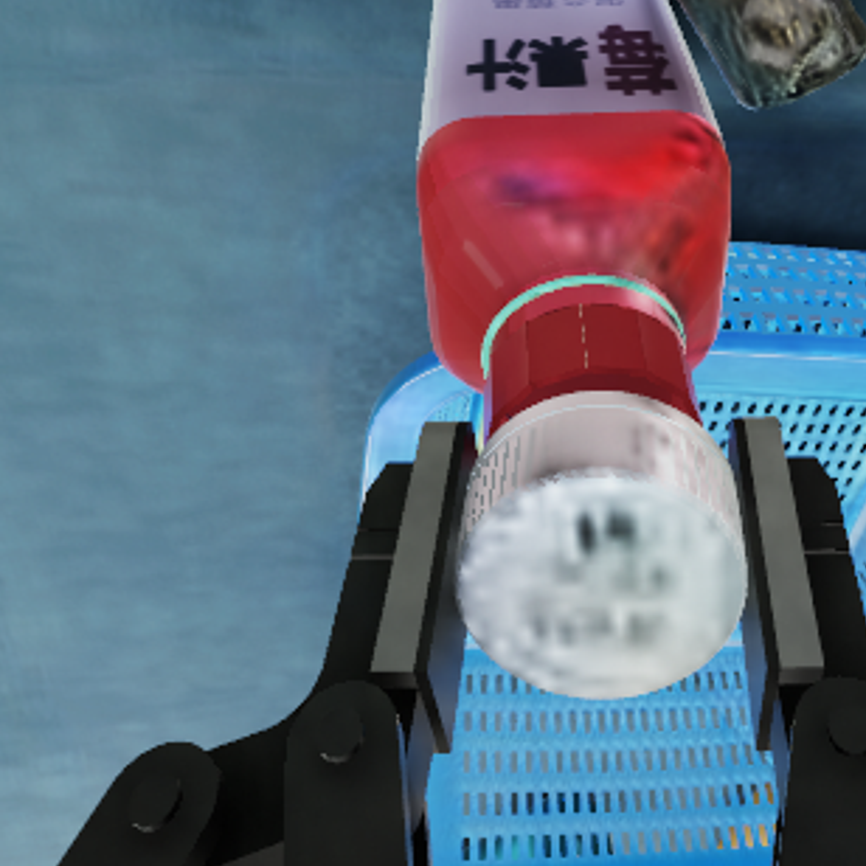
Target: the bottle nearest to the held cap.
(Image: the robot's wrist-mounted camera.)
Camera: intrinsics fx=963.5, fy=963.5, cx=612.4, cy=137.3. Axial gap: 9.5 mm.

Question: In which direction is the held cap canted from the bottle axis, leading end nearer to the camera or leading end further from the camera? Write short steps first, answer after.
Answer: If it were straight, the held cap would be seen about 54° from end-on
It's seen about 41° from end-on
Its tail end leans 54 - 41 = 13° nearer to the camera, so its leading end points further from the camera
Answer: Further

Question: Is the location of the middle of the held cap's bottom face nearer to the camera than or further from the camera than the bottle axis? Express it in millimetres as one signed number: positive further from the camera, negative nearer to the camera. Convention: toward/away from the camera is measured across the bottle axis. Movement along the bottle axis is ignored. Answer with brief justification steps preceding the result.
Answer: Leading end at [601, 506], bottle at [594, 444]
Gap along the axis ≈ 9.5 mm
Pushed straight on, it lands at [596, 453]
Its miss has a component of 9.5 px further from the camera
Scale that way ≈ 4.24 px/mm
Offset = 9.5 / 4.24 = 2.2 mm
Answer: 2.2

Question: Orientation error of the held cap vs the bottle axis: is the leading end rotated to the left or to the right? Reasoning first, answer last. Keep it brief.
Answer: Leading end at [601, 506]
10 mm back along its center line: [601, 556]
If it were straight, that would be at [608, 567]
The difference has a component of 6.3 px to the left
At about 7.22 px/mm, that's 6.3 / 7.22 = 0.9 mm
Its tail end leans asin(0.9 / 10) = 5° that way, so its leading end points to the right
Answer: Right
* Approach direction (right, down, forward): [-0.11, -0.54, 0.83]
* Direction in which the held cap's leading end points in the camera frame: [0.00, -0.34, 0.94]
